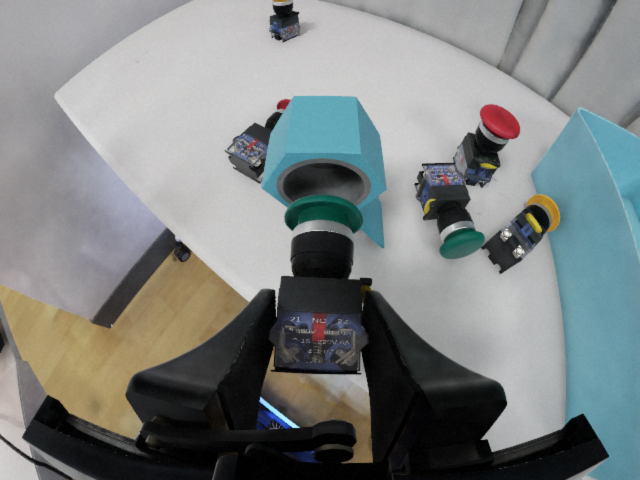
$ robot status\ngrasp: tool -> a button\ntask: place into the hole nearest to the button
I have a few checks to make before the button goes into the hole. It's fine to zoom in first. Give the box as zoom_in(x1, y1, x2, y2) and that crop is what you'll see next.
zoom_in(140, 40, 500, 400)
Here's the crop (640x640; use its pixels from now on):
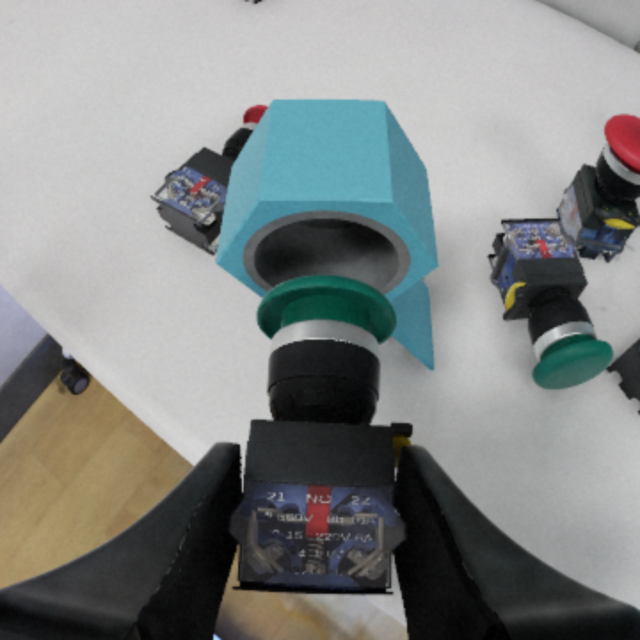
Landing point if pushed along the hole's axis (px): (327, 258)
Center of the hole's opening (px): (326, 264)
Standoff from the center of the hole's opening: 16.3 mm

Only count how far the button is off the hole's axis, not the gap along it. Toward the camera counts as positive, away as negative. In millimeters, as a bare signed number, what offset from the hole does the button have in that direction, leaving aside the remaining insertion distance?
3.4

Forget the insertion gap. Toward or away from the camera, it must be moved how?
Away from the camera

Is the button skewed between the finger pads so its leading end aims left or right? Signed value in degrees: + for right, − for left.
1

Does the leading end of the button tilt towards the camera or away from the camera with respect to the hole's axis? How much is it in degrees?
Away, 1°
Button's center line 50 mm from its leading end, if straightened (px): (321, 486)
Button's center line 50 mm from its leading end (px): (317, 485)
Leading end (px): (326, 306)
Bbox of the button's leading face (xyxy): [264, 269, 389, 335]
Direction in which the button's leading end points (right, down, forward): [0.05, -0.90, 0.43]
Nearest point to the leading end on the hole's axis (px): (325, 312)
